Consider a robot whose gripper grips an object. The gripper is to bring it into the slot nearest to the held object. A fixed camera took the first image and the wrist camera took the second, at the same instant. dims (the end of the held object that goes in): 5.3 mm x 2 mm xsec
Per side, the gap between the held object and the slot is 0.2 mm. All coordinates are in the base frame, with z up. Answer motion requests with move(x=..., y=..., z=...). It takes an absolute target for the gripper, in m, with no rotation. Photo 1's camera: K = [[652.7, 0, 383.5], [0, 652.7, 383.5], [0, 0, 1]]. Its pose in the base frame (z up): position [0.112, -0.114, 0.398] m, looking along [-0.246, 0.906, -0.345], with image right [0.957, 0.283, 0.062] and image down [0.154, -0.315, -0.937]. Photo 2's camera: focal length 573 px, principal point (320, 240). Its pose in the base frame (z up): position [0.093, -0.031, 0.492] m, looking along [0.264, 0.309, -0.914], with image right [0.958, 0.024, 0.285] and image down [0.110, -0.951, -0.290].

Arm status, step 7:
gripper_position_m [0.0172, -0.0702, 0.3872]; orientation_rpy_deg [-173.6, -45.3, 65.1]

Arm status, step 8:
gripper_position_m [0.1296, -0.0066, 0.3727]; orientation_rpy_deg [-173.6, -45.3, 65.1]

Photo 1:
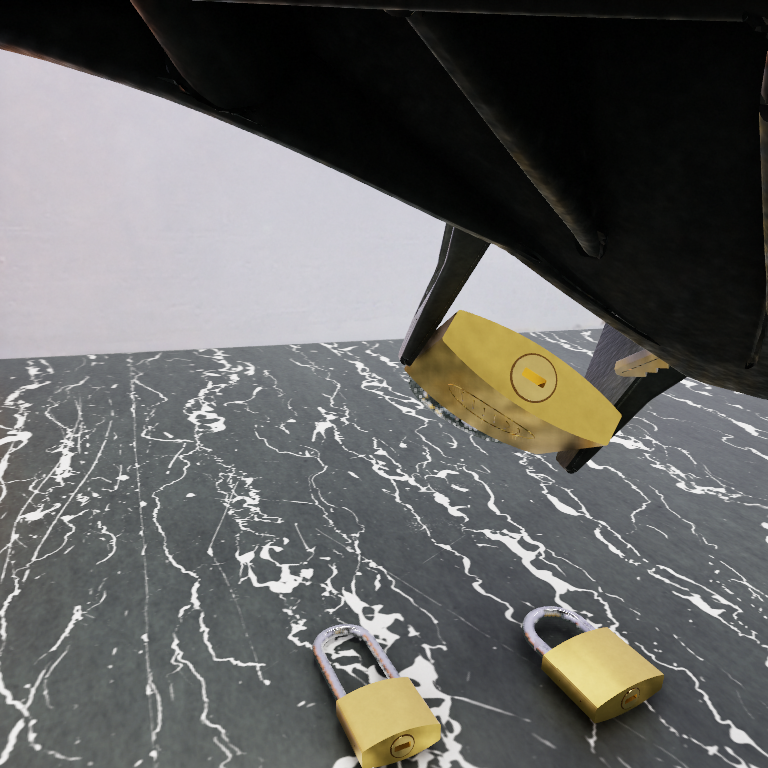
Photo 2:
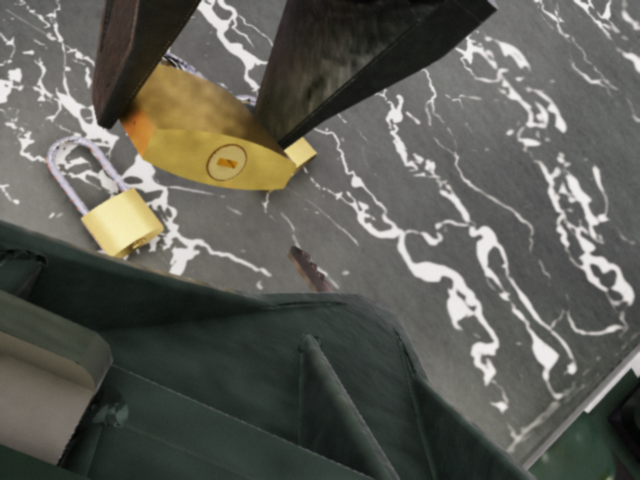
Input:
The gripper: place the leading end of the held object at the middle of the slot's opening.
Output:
move(x=0.1137, y=0.0194, z=0.3603)

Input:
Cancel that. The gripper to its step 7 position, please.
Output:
move(x=0.0172, y=-0.0702, z=0.3872)
